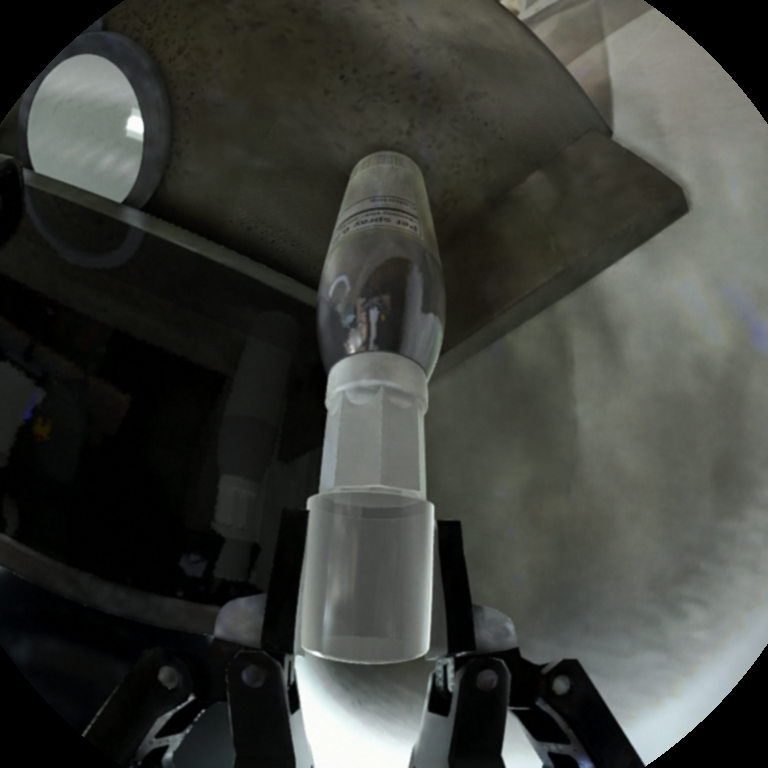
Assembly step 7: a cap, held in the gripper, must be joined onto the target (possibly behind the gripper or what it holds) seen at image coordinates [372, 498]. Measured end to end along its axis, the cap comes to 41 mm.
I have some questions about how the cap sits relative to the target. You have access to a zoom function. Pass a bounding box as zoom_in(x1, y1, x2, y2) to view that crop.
zoom_in(260, 460, 550, 750)
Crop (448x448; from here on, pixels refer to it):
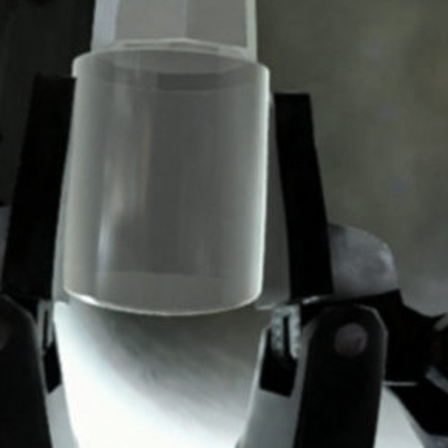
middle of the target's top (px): (174, 58)
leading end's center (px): (170, 74)
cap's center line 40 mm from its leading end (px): (161, 288)
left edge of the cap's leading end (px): (74, 67)
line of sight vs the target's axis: 78 deg
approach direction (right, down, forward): [0.02, -0.84, 0.54]
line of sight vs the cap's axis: 77 deg
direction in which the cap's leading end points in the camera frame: [0.03, -0.82, 0.58]
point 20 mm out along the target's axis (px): (170, 168)
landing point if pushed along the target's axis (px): (171, 62)
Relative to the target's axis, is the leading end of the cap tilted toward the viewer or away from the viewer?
away
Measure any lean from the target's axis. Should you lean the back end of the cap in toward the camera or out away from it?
away
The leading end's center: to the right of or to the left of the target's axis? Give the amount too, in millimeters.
left, 0.6 mm
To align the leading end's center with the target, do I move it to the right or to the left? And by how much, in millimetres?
right, 0.6 mm
